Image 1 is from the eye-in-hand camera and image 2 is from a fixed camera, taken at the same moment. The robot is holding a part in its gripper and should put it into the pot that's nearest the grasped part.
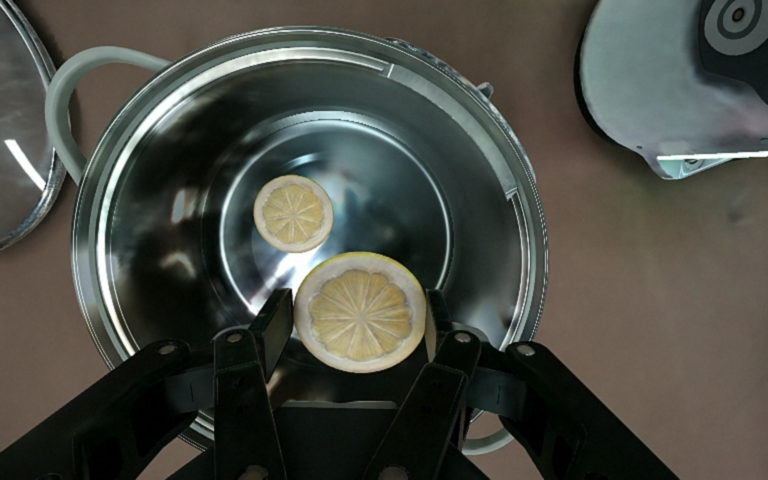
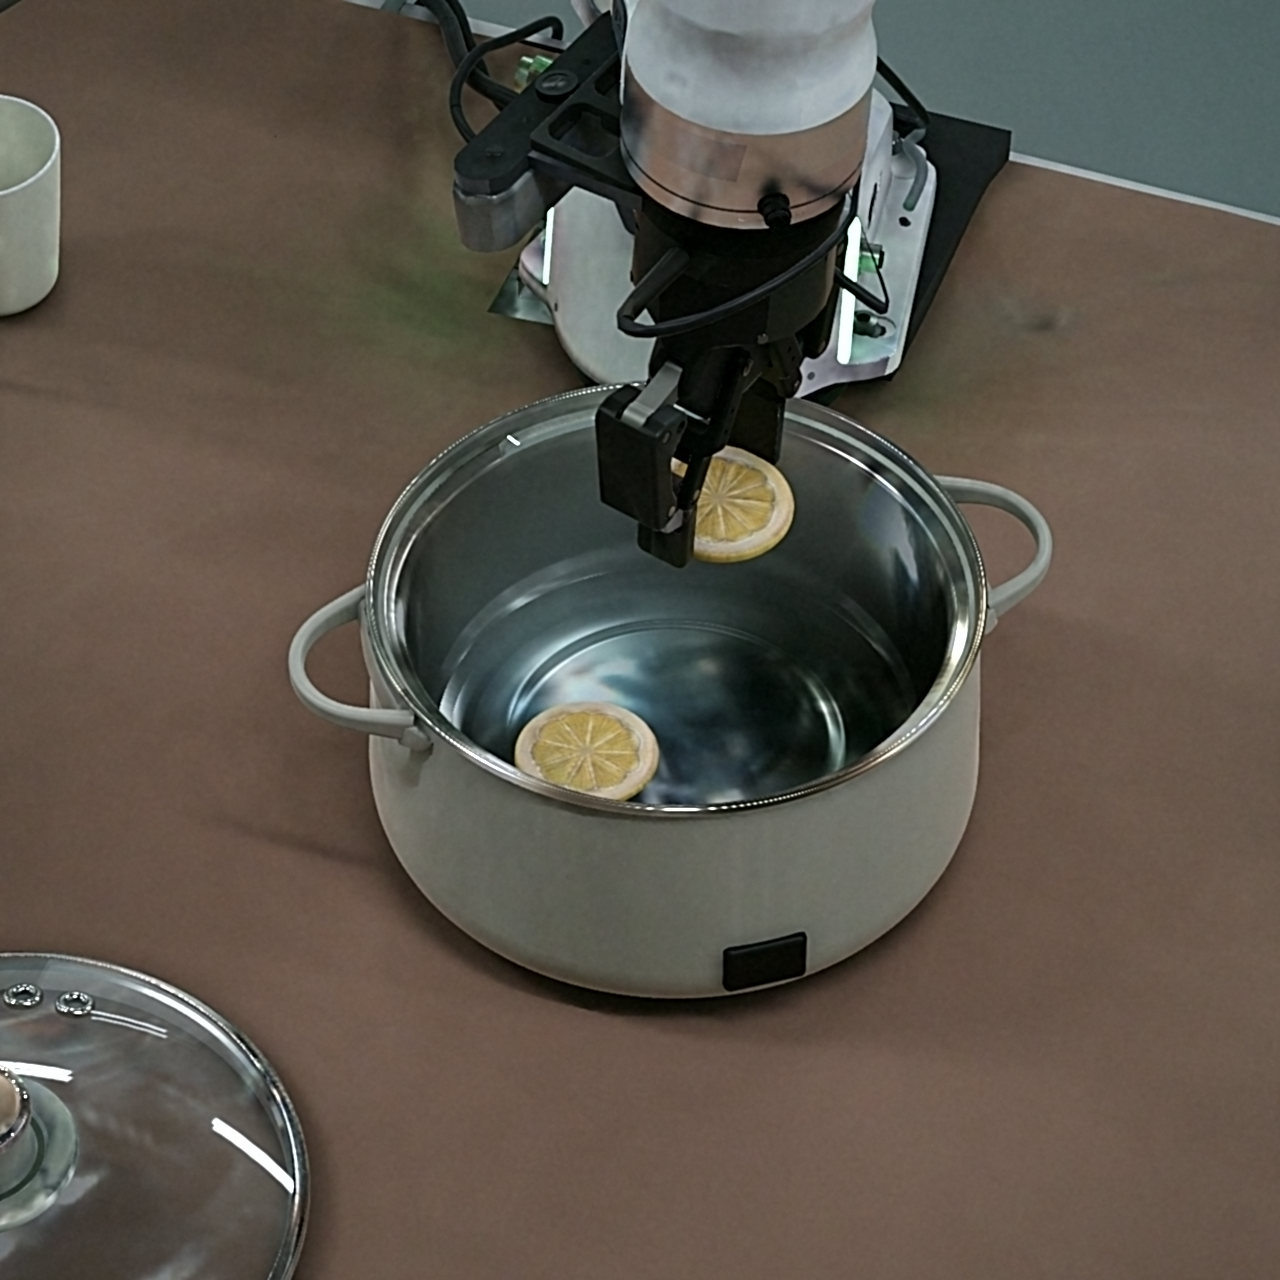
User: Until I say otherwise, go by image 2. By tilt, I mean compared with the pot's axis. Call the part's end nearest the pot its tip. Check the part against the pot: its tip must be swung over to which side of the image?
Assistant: Right
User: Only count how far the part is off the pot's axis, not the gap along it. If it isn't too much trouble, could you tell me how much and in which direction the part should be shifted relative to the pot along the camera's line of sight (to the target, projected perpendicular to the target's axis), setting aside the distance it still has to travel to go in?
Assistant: 18.5 mm toward the camera
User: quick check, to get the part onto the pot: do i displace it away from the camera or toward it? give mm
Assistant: toward the camera, 18.5 mm
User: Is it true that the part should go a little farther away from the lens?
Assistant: No
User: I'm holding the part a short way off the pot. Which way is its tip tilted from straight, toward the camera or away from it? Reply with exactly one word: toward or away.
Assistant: away
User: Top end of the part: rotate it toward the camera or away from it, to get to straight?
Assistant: Away
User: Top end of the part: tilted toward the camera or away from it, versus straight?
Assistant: Toward
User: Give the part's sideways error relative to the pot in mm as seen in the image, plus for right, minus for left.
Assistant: +15.1 mm
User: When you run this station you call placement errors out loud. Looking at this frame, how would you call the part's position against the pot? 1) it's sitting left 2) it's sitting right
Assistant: 2
